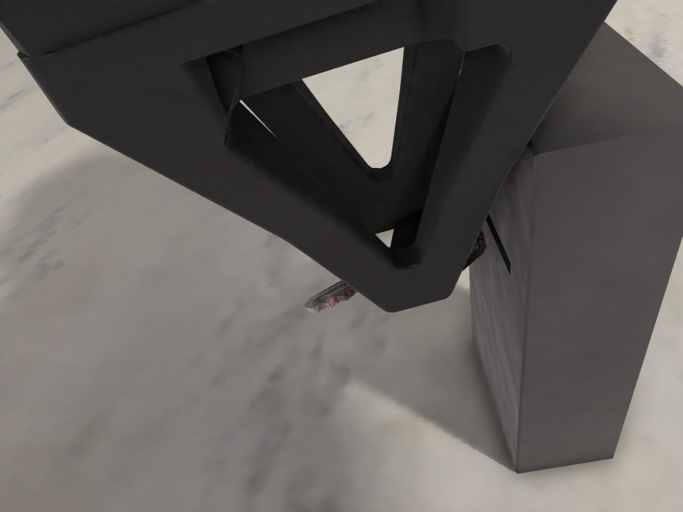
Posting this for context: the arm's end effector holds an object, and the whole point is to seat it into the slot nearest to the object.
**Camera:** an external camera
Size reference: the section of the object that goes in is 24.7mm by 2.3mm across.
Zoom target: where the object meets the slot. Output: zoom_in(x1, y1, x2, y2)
zoom_in(200, 70, 530, 400)
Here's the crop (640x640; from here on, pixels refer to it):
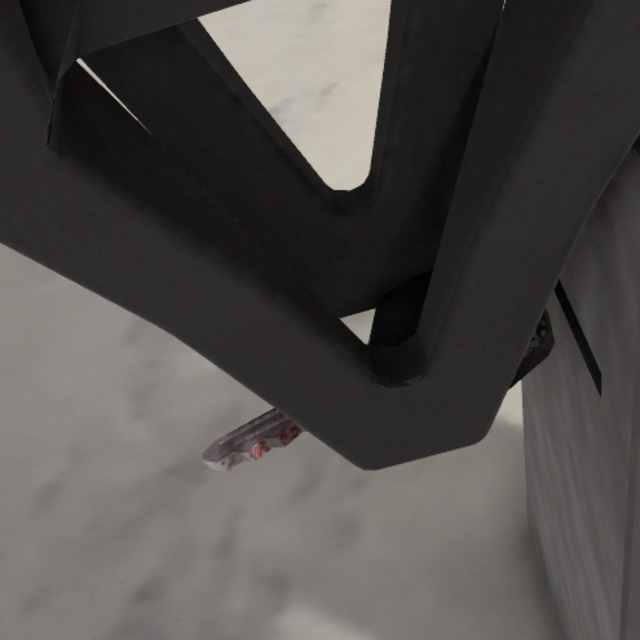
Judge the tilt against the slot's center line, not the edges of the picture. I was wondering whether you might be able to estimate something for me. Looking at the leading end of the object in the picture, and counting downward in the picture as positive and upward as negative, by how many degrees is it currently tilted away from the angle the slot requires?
-16°
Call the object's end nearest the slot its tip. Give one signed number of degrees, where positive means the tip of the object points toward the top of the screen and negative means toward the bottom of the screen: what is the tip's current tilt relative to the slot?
16
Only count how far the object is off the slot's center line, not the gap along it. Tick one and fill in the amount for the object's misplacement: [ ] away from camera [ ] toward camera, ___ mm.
Away from camera, 2 mm
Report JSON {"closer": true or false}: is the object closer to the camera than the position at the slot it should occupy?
{"closer": false}
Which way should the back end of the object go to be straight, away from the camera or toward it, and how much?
Toward the camera, 14 degrees.
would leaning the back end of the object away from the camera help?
no
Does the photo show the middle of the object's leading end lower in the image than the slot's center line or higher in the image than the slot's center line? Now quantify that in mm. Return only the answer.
2 mm higher
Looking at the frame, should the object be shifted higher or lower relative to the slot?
Lower
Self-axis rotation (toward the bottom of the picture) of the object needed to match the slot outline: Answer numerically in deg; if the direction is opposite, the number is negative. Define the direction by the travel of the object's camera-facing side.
-1
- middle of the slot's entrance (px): [566, 306]
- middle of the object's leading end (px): [538, 292]
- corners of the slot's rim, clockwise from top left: [535, 225], [602, 374], [601, 398], [536, 249]
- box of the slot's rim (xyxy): [535, 225, 602, 398]
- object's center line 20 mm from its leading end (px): [384, 370]
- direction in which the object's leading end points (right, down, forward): [0.84, -0.45, -0.30]
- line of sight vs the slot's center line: 78°
